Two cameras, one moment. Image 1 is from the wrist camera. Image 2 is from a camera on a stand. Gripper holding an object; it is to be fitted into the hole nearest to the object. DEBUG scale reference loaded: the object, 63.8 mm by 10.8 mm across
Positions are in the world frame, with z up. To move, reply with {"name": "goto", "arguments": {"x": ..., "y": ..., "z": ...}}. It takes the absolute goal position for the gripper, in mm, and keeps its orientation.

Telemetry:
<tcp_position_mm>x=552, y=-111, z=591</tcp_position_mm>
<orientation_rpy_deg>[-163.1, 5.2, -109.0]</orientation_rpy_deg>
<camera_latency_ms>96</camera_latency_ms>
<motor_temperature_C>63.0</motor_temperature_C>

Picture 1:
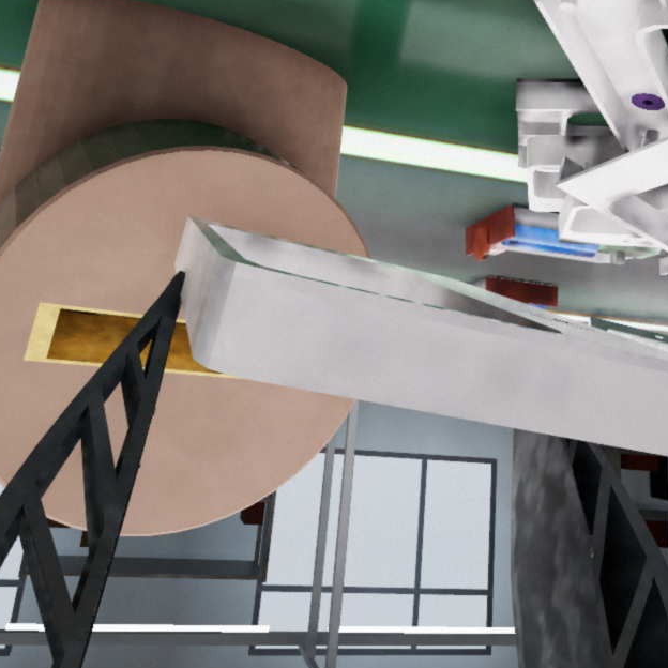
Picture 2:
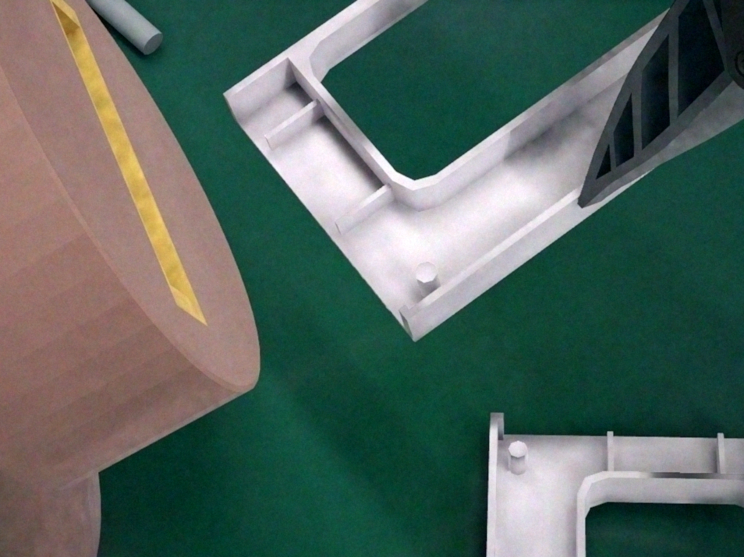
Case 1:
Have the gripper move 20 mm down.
{"name": "goto", "arguments": {"x": 552, "y": -111, "z": 571}}
